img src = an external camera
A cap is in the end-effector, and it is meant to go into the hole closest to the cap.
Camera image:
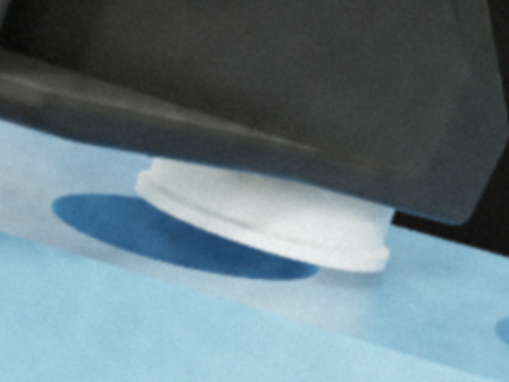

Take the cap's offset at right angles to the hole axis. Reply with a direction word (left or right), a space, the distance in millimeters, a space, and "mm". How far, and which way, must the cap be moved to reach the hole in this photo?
left 8.6 mm
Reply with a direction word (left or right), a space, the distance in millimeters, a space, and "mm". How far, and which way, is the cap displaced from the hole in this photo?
right 8.6 mm
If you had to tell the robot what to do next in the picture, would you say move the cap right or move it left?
I'd say move it left.
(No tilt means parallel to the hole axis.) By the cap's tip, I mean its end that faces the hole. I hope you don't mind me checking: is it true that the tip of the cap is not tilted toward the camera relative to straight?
No
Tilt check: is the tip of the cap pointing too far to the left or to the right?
left
